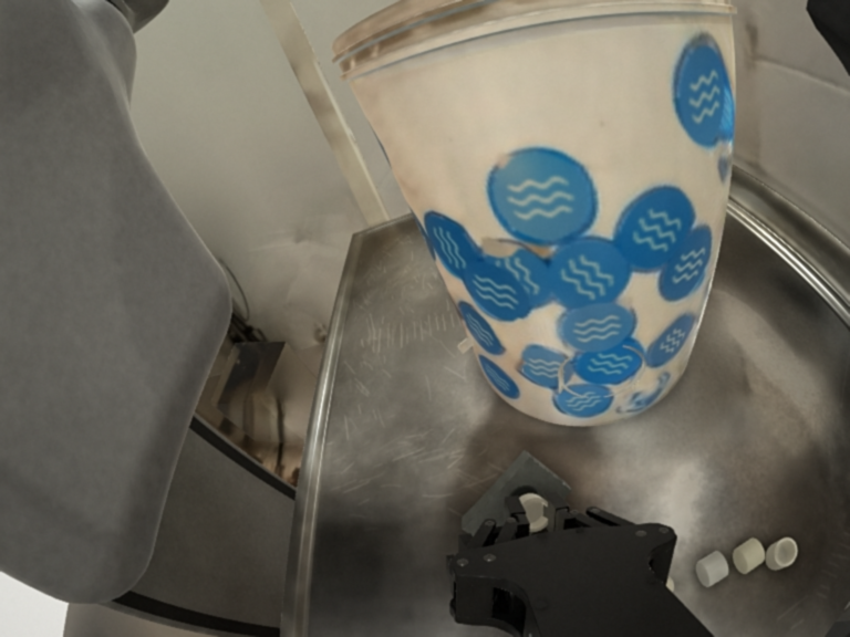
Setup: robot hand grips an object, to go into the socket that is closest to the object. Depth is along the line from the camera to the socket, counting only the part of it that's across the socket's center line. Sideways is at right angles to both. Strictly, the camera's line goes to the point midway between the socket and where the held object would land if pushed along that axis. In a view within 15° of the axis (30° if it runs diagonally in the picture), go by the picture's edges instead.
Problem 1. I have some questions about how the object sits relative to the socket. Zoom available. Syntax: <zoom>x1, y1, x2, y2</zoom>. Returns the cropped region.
<zoom>470, 460, 590, 580</zoom>
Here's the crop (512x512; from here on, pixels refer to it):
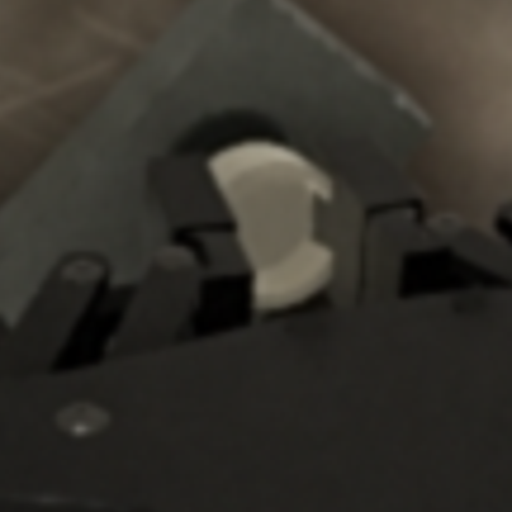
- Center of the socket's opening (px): (231, 173)
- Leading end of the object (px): (250, 211)
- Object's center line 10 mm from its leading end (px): (267, 228)
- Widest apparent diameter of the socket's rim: 142 px
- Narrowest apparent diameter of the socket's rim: 122 px
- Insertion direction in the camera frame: [0.10, 0.11, 0.99]
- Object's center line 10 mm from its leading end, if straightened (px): (263, 242)
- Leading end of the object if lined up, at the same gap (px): (249, 213)
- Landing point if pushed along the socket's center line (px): (232, 171)
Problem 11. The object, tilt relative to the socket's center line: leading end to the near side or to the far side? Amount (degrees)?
Far side, 9°
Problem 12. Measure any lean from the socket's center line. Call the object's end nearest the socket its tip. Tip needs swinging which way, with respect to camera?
Toward the camera.
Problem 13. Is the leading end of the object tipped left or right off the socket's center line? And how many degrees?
Left, 7°
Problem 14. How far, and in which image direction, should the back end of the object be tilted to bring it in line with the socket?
7° to the left
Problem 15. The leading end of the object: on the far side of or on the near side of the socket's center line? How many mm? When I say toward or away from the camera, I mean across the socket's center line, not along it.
Near side, 0.2 mm
